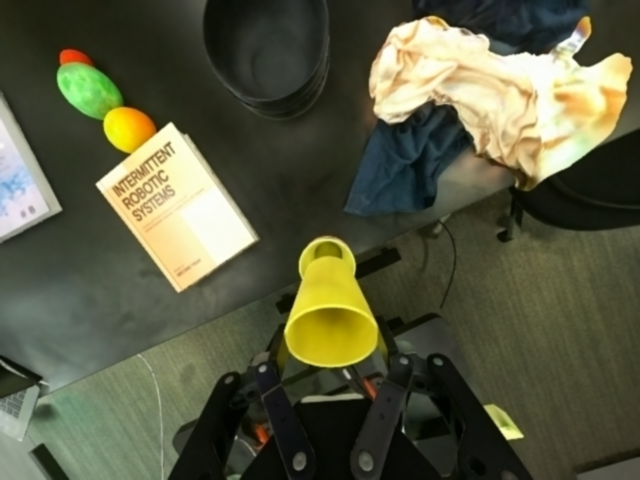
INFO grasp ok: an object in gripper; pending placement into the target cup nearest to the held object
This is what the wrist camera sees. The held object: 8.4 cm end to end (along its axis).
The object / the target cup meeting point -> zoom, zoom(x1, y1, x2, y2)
zoom(270, 200, 420, 350)
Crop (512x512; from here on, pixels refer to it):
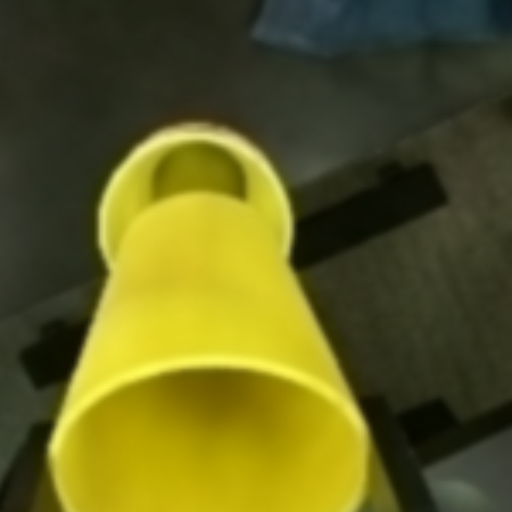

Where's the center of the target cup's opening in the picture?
(194, 229)

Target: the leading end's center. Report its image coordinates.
(198, 256)

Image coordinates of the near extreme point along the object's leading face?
(207, 190)

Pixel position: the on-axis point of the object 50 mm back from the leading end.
(205, 367)

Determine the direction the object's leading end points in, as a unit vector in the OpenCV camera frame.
[0.00, -0.47, 0.88]

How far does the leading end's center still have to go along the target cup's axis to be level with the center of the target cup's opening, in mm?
Can't tell exactly from this far: roughly 31 to 59 mm. A closer look would settle it.

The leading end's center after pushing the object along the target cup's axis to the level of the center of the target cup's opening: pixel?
(200, 228)

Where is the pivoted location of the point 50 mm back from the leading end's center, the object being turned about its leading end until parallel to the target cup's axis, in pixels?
(195, 311)

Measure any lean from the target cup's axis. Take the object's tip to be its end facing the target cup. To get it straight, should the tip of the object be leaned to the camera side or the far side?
Lean it 20.7° to the far side.

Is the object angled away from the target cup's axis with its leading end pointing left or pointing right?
Left

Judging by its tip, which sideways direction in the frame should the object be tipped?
Right

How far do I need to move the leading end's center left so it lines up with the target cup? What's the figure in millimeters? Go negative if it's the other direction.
+2.5
